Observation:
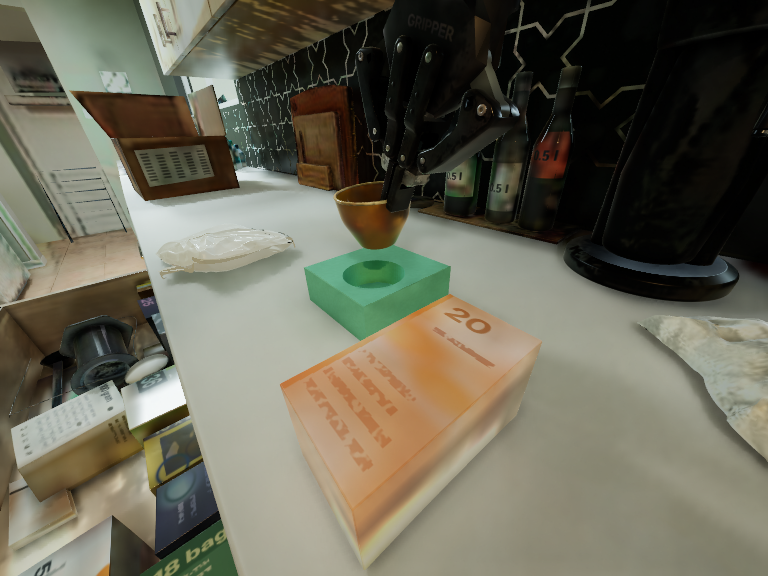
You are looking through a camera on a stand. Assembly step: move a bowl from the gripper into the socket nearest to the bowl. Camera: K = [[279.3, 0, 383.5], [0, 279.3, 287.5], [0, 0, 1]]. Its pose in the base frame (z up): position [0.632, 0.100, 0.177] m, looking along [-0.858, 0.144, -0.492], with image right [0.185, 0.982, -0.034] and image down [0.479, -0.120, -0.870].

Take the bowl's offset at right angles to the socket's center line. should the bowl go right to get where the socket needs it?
no
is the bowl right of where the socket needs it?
yes
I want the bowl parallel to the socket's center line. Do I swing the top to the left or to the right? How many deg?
4 deg right
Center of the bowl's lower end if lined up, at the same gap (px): (372, 243)
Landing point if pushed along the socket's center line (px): (379, 272)
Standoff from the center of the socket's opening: 33.5 mm
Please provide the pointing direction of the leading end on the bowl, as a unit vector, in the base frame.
[-0.04, 0.08, -1.00]
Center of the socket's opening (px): (373, 273)
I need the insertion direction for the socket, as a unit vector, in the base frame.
[0.00, 0.00, -1.00]
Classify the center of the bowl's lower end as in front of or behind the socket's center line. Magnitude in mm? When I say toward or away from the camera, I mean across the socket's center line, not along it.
Unclear from this view: somewhere between 8.0 mm in front and 3.0 mm behind. I'd look again from closer, or from another side.
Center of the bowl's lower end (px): (378, 242)
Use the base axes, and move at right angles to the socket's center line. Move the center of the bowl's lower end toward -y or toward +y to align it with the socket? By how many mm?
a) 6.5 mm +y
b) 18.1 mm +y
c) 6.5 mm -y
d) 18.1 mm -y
c
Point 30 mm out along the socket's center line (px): (372, 246)
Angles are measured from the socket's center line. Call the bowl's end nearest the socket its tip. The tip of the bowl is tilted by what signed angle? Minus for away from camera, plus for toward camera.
-3°
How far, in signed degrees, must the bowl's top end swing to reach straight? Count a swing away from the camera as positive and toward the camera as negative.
+3°
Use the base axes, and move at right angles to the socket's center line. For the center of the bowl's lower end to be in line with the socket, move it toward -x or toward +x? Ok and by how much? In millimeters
Hard to tell from this view: probably between 6.0 mm -x and 5.0 mm +x. A closer look or another angle would help.
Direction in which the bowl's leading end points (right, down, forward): [0.10, 0.84, 0.54]
